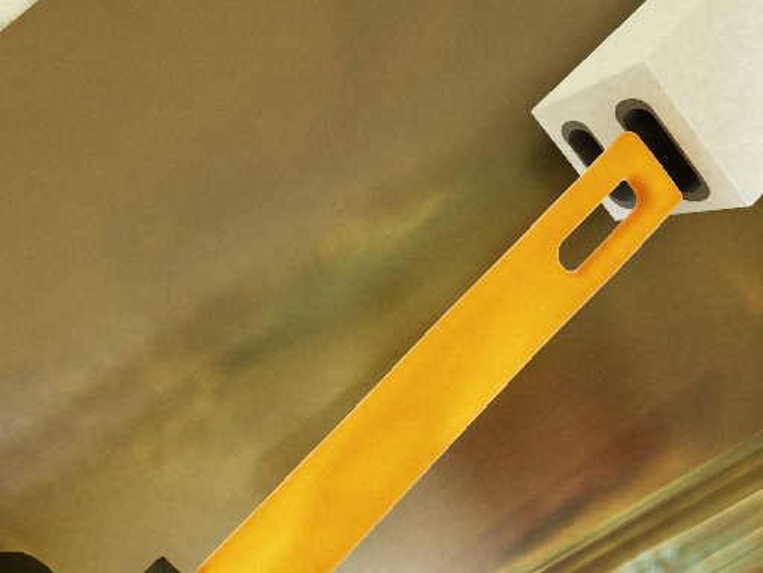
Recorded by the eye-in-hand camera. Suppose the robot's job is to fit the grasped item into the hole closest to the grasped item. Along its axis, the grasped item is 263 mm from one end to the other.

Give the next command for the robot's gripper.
Move the grasped item 3 mm away from the camera. Then slide it straight in.
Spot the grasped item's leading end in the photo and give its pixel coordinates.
x=655, y=163
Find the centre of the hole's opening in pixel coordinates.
x=661, y=151
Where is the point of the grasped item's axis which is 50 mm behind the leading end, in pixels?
x=508, y=319
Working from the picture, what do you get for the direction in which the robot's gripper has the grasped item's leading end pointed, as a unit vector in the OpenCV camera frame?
[0.70, -0.69, 0.19]
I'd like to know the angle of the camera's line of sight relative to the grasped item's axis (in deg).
57 deg
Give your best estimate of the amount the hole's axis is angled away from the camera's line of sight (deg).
57 deg
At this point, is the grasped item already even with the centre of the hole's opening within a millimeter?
no
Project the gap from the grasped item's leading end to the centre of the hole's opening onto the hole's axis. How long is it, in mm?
5 mm
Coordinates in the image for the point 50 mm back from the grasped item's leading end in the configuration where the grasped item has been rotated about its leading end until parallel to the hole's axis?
x=504, y=317
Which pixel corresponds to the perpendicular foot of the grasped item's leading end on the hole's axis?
x=646, y=166
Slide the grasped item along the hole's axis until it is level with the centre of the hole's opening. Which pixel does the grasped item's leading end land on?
x=670, y=148
